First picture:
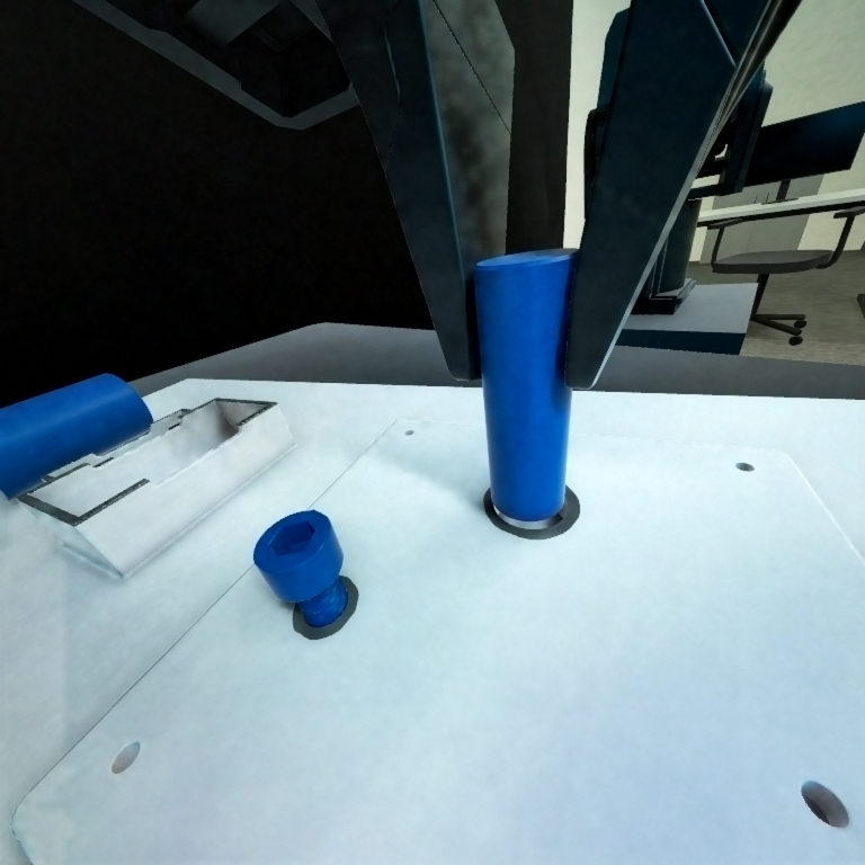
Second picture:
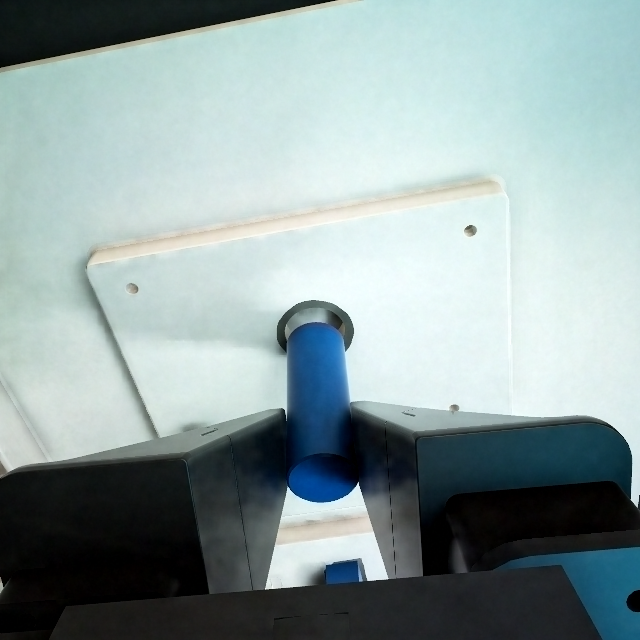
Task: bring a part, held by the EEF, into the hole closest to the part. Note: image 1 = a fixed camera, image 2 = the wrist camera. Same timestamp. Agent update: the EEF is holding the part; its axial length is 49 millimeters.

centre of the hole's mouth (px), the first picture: [529, 501]
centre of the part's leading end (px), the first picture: [526, 496]
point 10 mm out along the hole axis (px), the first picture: [529, 468]
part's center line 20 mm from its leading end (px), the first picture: [526, 422]
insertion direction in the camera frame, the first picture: [0.16, 0.85, 0.51]
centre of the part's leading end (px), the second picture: [315, 344]
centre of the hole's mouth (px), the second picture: [315, 332]
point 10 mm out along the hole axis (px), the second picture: [315, 354]
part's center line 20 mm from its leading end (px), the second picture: [317, 391]
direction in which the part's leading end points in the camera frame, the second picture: [-0.04, -0.58, 0.82]
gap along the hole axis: 3 mm
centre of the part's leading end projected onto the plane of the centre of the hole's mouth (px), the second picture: [315, 337]
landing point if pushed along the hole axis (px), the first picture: [526, 506]
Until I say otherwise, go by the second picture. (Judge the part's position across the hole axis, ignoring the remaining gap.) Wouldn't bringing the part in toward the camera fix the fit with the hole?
Yes
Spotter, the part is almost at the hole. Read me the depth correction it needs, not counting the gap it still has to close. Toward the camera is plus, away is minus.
+2 mm
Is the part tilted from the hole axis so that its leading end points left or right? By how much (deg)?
0 degrees
